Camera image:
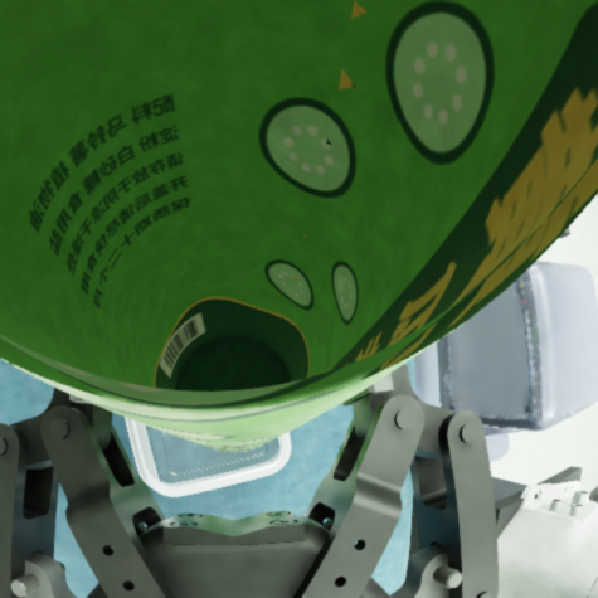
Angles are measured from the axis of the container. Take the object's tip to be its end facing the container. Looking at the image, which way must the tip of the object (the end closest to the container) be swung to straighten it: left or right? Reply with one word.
left
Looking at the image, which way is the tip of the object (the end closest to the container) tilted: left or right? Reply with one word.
right
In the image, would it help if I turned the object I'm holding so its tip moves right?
No
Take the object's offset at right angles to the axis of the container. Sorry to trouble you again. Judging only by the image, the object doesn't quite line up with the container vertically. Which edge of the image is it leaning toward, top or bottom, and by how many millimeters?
Top, 2.4 mm
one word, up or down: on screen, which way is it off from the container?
up
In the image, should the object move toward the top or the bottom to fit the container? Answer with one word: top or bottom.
bottom
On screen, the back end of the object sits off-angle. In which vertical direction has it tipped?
Up
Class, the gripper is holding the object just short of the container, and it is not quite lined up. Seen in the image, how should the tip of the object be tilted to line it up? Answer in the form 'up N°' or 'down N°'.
up 14.0°
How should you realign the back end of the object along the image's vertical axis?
Tilt it down
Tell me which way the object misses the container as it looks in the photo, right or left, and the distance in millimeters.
Right, 15.6 millimeters
